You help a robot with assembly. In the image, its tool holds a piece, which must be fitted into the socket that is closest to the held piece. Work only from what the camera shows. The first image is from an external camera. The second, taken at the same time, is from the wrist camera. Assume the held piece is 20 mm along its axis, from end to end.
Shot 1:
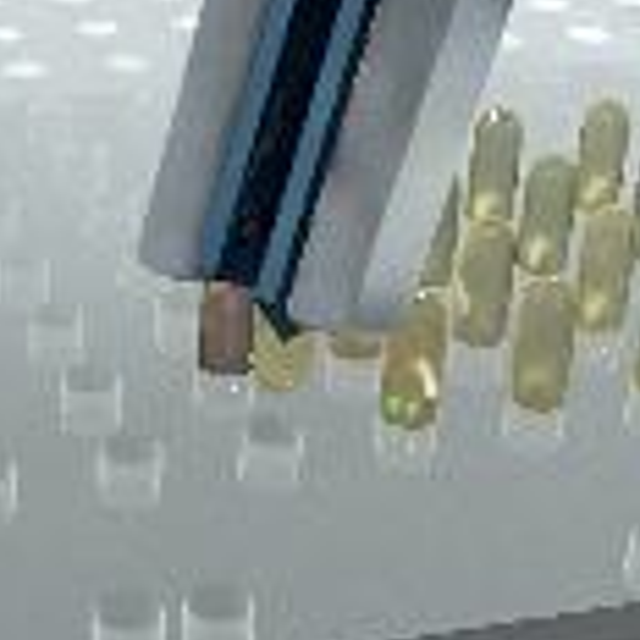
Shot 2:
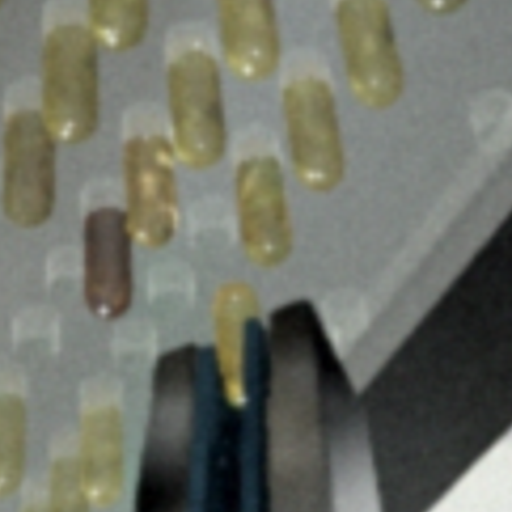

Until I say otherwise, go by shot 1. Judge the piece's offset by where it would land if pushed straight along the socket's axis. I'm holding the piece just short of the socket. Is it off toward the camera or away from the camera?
It's off toward the camera.
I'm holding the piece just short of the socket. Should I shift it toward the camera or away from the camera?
I should shift it away from the camera.
